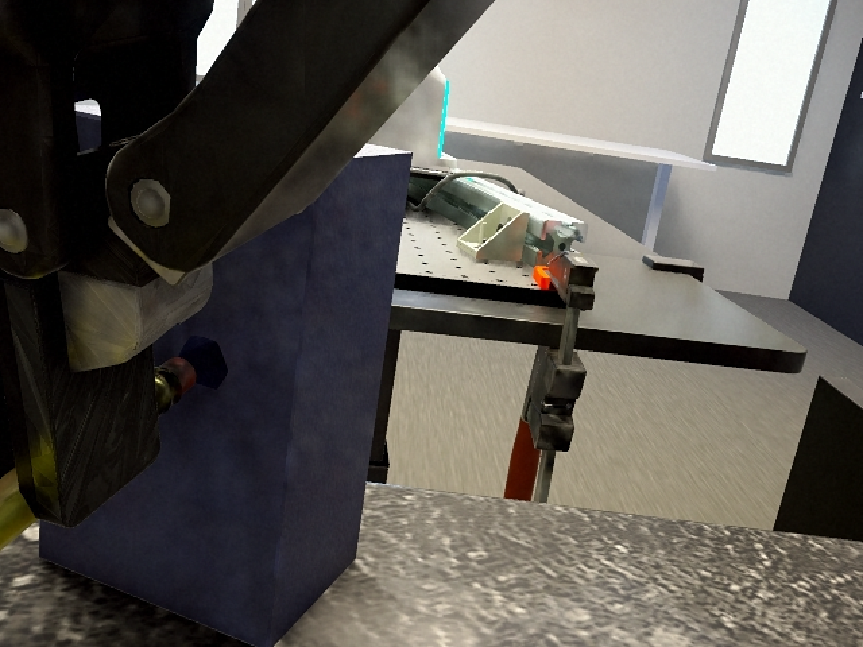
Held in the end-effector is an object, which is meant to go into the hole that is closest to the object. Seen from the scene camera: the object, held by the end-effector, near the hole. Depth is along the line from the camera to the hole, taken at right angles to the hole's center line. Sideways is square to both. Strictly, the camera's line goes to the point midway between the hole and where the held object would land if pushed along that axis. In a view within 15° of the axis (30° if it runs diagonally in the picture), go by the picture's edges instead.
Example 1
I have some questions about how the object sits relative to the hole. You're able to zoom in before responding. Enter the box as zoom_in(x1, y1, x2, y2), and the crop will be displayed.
zoom_in(110, 320, 250, 460)
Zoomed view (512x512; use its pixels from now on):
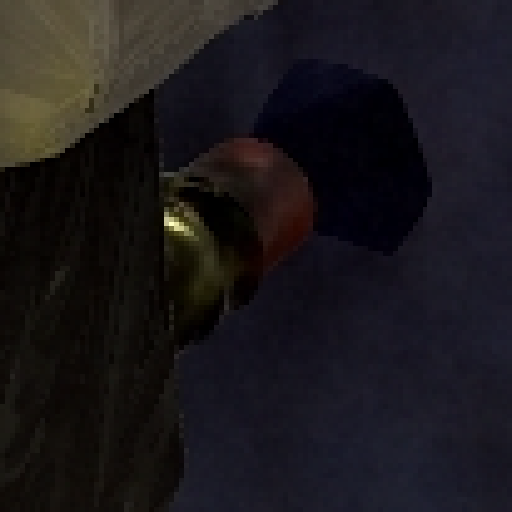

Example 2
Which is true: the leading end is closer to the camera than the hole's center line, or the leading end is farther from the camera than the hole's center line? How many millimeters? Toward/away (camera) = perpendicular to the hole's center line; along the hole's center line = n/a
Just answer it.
farther, 2 mm

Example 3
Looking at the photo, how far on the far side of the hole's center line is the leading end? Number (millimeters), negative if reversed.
2

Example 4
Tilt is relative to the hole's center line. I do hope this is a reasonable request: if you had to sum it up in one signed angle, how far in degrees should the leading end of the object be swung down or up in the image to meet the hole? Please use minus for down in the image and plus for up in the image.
-11°

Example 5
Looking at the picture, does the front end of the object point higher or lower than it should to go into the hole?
higher

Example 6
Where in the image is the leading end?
(266, 188)

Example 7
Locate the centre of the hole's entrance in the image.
(339, 164)

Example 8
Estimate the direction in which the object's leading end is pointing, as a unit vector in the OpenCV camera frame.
[0.33, -0.40, 0.86]

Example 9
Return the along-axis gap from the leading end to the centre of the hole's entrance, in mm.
4 mm

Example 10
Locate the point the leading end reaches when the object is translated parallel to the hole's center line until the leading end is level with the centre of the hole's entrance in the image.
(313, 168)
